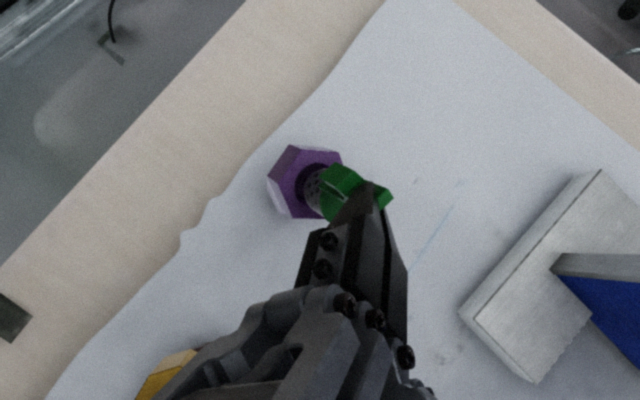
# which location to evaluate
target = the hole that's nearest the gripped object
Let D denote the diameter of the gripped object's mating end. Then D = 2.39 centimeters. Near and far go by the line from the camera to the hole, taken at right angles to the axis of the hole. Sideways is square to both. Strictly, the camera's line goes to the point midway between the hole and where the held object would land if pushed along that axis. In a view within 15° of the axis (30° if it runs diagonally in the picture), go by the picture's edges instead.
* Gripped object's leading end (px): [321, 188]
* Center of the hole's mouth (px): [316, 185]
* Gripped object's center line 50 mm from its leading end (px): [370, 214]
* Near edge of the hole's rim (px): [297, 175]
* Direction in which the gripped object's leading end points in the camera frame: [-0.41, -0.25, 0.88]
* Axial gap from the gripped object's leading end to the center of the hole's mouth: 2.1 mm
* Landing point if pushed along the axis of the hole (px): [319, 187]
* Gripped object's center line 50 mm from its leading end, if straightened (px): [370, 216]
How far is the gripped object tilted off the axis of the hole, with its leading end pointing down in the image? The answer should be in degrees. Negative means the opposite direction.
1
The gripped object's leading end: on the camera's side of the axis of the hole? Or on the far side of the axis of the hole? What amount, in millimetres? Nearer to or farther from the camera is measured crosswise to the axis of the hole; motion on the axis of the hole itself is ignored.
Far side, 2.1 mm
